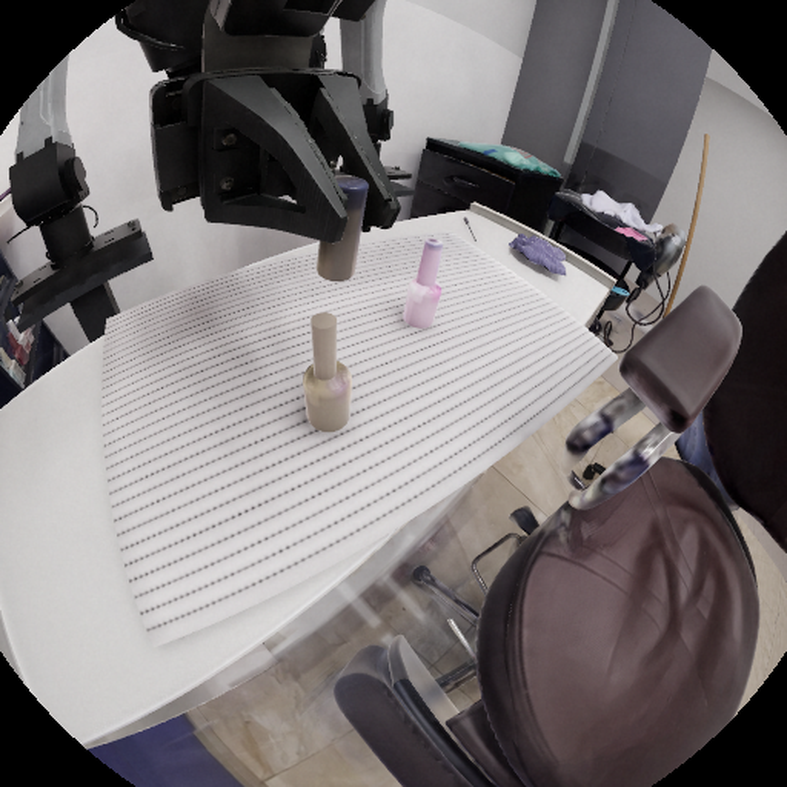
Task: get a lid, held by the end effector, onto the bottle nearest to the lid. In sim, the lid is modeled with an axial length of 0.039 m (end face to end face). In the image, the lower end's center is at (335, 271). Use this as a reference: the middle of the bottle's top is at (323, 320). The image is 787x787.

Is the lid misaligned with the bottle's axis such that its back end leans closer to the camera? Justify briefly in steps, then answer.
If it were straight, the lid would be seen about 61° from end-on
It's seen about 55° from end-on
Its back end leans 61 - 55 = 6° closer to the camera, so its lower end points farther from the camera
Final answer: yes
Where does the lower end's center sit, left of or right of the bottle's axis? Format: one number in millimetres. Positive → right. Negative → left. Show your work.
Lower end at (335, 271), bottle at (323, 320)
Gap along the axis ≈ 25.7 mm
Pushed straight on, it lands at (334, 321)
Its miss has a component of 10.6 px right
Scale that way ≈ 2.23 px/mm
Offset = 10.6 / 2.23 = 4.8 mm
Final answer: 4.8
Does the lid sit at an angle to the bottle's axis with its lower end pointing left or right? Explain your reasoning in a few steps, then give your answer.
Lower end at (335, 271)
30 mm back along its center line: (345, 203)
If it were straight, that would be at (339, 199)
The difference has a component of 5.7 px right
At about 2.89 px/mm, that's 5.7 / 2.89 = 2.0 mm
Its back end leans asin(2.0 / 30) = 4° that way, so its lower end points left
Final answer: left
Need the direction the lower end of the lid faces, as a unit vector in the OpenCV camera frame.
[-0.21, 0.55, 0.81]
